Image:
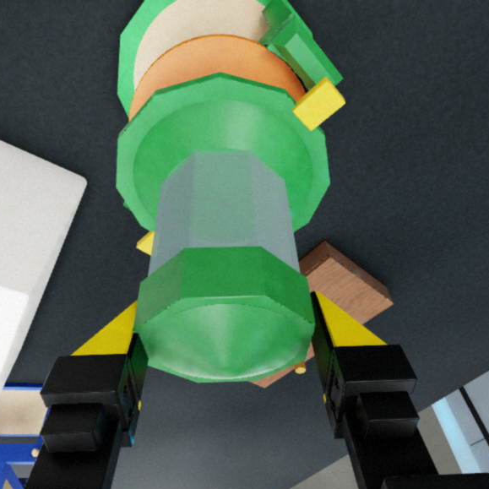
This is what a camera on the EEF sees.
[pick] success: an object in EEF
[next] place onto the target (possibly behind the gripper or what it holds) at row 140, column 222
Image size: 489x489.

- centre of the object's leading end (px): [224, 179]
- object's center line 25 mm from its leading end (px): [224, 212]
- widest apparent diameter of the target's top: 185 px
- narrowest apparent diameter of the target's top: 179 px
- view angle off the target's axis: 24°
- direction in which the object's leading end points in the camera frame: [-0.04, -0.77, 0.63]
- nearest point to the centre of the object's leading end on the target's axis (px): [224, 177]
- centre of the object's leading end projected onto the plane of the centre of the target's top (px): [221, 142]

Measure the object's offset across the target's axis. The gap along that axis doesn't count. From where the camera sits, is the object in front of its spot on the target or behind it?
behind

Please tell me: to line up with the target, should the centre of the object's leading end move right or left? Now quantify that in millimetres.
0.5 mm right

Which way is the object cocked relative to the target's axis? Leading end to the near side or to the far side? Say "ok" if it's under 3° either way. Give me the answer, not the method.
near side

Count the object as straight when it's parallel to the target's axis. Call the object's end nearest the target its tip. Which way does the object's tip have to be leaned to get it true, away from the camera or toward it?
Away

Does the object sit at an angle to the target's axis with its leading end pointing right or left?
right

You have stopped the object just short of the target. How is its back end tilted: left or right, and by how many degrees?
Left, 2°
